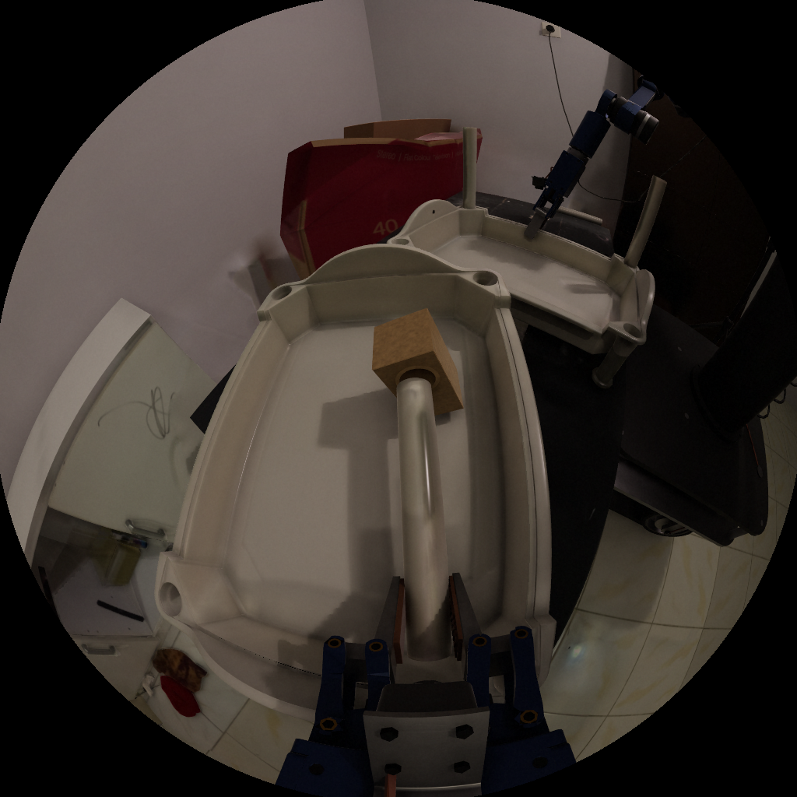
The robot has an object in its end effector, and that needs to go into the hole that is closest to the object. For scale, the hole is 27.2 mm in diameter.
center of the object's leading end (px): (413, 387)
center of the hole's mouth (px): (417, 380)
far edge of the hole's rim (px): (418, 390)
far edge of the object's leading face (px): (414, 396)
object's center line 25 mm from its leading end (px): (416, 416)
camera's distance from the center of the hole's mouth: 21.0 cm
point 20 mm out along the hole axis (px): (419, 402)
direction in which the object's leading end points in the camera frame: [-0.04, -0.85, 0.53]
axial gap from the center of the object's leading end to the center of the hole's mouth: 2.2 mm
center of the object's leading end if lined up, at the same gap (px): (417, 382)
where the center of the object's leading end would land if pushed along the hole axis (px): (413, 385)

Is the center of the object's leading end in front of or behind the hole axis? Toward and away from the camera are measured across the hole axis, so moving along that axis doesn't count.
behind

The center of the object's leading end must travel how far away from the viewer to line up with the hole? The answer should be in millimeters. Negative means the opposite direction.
-6.0

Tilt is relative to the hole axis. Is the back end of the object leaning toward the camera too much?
No

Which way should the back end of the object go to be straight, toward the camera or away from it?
Toward the camera, by 2°.

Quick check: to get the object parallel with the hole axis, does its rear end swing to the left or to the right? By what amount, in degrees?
1° left
